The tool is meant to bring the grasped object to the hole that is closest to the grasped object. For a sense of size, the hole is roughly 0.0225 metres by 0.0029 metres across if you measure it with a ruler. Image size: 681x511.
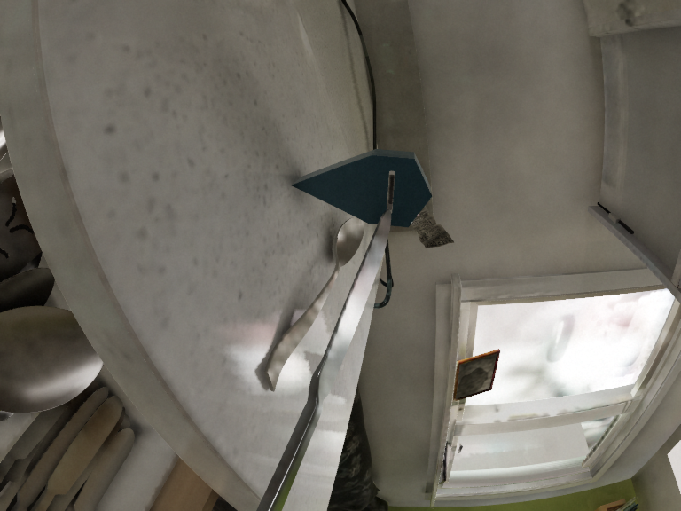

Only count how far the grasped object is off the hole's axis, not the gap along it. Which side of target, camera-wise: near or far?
Far.
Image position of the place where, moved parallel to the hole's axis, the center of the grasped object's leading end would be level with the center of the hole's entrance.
[393, 197]
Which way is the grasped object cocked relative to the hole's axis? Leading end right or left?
Right
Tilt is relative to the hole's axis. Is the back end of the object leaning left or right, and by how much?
Left, 6.3°
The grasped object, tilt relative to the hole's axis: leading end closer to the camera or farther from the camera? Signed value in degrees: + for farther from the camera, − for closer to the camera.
-22.4
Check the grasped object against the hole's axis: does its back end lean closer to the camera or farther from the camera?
Farther
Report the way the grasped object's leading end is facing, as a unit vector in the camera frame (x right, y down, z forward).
[0.34, -0.73, 0.59]
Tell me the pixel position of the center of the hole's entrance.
[390, 192]
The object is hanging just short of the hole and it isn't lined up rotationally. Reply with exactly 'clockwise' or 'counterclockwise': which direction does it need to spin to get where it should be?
clockwise
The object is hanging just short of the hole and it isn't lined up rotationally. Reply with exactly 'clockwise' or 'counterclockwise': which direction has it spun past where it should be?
counterclockwise
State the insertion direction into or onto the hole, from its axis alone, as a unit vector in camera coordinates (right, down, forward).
[0.20, -0.46, 0.86]
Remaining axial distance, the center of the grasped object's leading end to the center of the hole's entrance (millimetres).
29.6 mm
